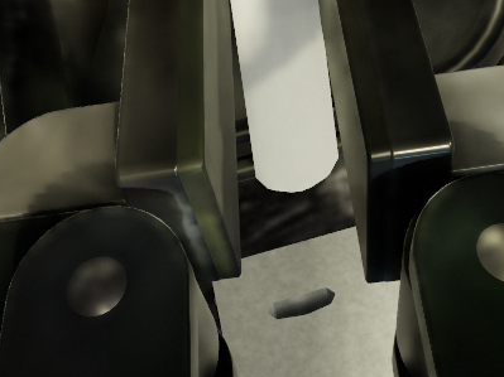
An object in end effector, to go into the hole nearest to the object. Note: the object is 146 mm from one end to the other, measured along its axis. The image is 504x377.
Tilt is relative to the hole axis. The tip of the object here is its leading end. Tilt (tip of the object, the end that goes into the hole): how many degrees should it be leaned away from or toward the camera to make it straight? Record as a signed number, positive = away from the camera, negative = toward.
8°
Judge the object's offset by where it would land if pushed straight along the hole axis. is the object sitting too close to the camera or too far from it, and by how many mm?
too close to the camera, 5.0 mm
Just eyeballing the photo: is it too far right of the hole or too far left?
It's too far right.
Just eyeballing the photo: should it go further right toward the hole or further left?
It should go further left.
